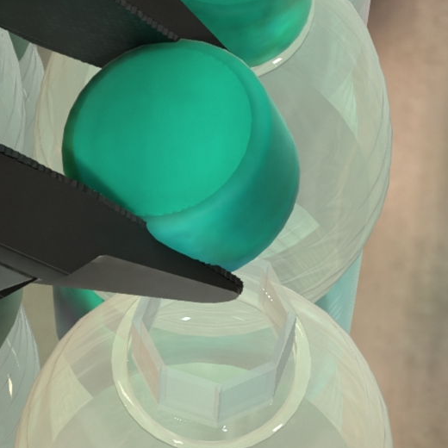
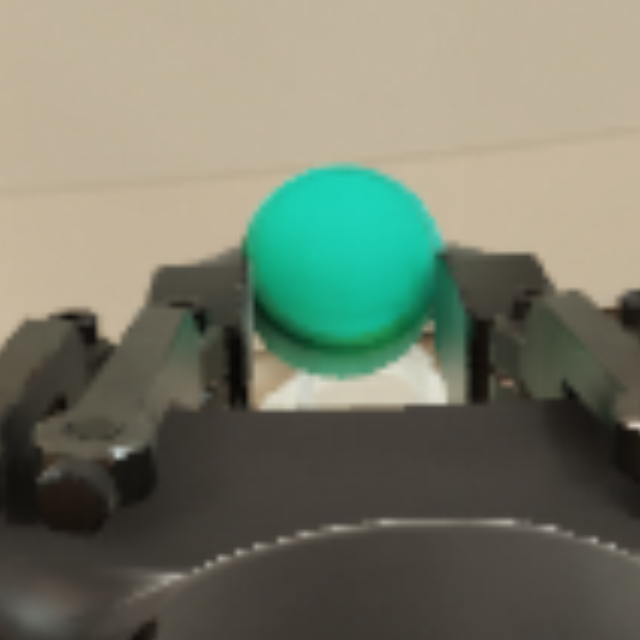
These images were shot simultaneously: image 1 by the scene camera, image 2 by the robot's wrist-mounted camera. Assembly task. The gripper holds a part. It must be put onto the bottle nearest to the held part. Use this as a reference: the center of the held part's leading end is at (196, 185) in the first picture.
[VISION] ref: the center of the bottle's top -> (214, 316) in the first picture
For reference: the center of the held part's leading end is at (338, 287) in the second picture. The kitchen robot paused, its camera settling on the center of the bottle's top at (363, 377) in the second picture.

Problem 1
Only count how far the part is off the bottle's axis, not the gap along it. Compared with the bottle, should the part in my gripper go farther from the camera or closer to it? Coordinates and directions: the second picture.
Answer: It should go farther from the camera.
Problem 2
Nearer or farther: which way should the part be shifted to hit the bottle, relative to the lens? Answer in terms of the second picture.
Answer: Farther
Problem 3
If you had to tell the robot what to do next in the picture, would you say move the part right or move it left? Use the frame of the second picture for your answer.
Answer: I'd say move it right.
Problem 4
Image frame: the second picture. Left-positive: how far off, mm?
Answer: 3.2 mm
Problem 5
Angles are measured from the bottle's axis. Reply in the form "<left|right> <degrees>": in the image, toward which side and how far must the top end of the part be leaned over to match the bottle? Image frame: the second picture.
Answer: left 4
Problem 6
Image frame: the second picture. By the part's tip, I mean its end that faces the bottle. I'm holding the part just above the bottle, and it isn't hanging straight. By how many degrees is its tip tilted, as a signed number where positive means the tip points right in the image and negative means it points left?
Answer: -4°
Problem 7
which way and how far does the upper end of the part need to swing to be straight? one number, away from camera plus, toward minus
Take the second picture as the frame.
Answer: +17°
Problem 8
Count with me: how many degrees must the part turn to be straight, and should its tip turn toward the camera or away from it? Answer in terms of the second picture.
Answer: 17 degrees, toward the camera.
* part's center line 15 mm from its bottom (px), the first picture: (167, 139)
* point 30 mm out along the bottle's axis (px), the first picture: (220, 230)
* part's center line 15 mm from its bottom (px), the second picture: (342, 259)
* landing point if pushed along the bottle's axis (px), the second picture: (347, 398)
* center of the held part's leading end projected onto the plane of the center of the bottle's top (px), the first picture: (191, 294)
